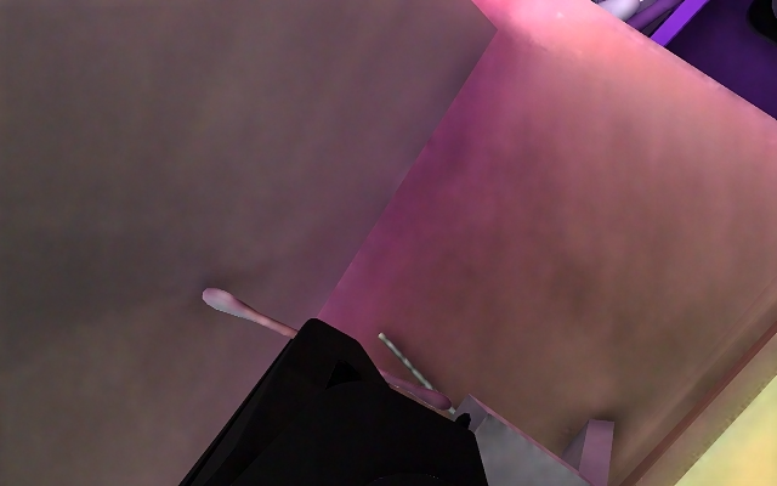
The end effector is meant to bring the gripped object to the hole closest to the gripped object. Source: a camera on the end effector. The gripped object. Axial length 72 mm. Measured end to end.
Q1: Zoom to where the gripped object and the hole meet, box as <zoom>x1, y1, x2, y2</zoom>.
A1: <zoom>380, 310, 510, 440</zoom>
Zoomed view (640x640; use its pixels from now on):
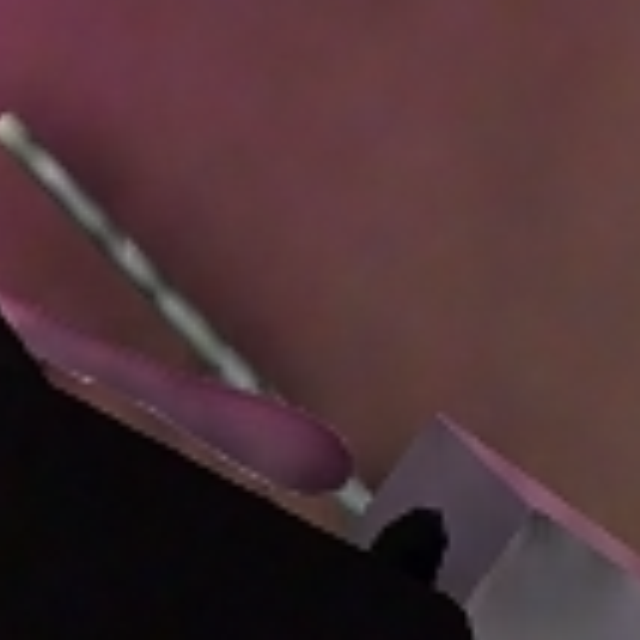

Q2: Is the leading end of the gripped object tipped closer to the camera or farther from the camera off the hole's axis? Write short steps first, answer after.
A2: If it were straight, the gripped object would be seen about 62° from end-on
It's seen about 51° from end-on
Its tail end leans 62 - 51 = 11° closer to the camera, so its leading end points farther from the camera
Answer: farther

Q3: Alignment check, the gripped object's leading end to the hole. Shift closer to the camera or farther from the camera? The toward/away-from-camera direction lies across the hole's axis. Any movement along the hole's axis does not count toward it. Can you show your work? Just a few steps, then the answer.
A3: Leading end at [345, 474], hole at [395, 573]
Gap along the axis ≈ 0.4 mm
Pushed straight in, it lands at [351, 479]
Its miss has a component of 87.9 px farther from the camera
Scale that way ≈ 9.51 px/mm
Offset = 87.9 / 9.51 = 9.2 mm
Answer: closer

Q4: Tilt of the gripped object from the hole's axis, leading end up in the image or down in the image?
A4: up
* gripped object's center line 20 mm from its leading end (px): [57, 342]
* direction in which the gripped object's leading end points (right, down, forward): [0.76, 0.44, 0.48]
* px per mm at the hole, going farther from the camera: 10.0
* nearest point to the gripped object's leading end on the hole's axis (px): [388, 569]
